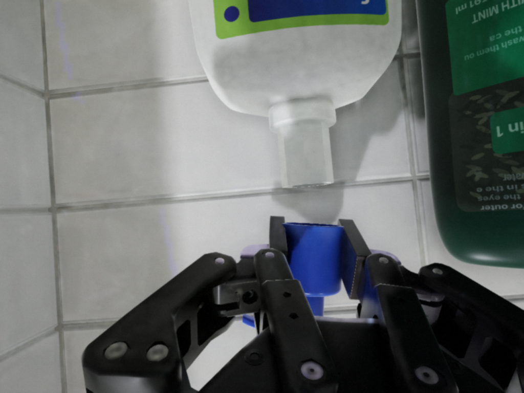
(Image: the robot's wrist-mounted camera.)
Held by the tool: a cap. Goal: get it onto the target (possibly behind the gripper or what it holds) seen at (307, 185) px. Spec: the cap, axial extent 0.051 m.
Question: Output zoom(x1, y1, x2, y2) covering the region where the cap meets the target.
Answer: zoom(240, 150, 400, 310)
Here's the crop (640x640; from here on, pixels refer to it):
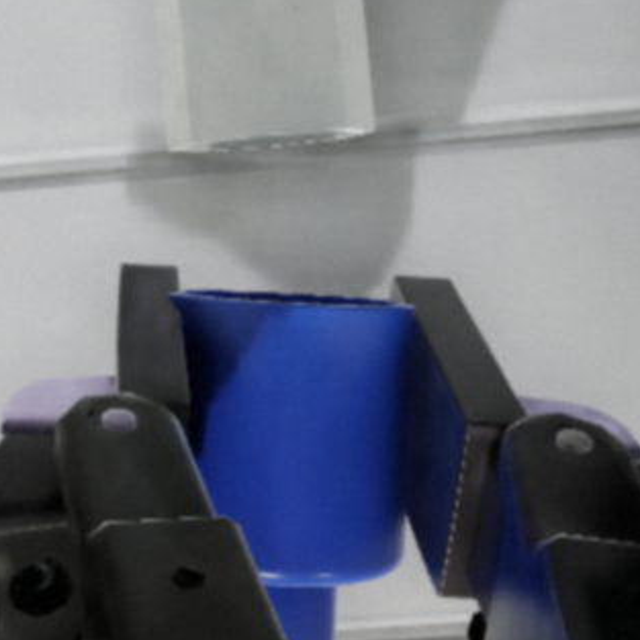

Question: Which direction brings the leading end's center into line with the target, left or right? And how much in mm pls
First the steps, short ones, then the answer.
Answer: Leading end at (288, 297), target at (270, 141)
Gap along the axis ≈ 19.1 mm
Pushed straight on, it lands at (274, 140)
Its miss has a component of 4.3 px right
Scale that way ≈ 8.3 px/mm
Offset = 4.3 / 8.3 = 0.5 mm
=> left, 0.5 mm

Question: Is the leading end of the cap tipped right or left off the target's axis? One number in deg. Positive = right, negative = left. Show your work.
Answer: Leading end at (288, 297)
30 mm back along its center line: (278, 548)
If it were straight, that would be at (311, 548)
The difference has a component of 33.0 px left
At about 8.42 px/mm, that's 33.0 / 8.42 = 3.9 mm
Its rear end leans asin(3.9 / 30) = 7° that way, so its leading end points right
=> +7

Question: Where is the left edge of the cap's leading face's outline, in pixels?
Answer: (162, 291)

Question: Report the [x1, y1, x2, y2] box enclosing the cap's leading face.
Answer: [164, 289, 415, 306]
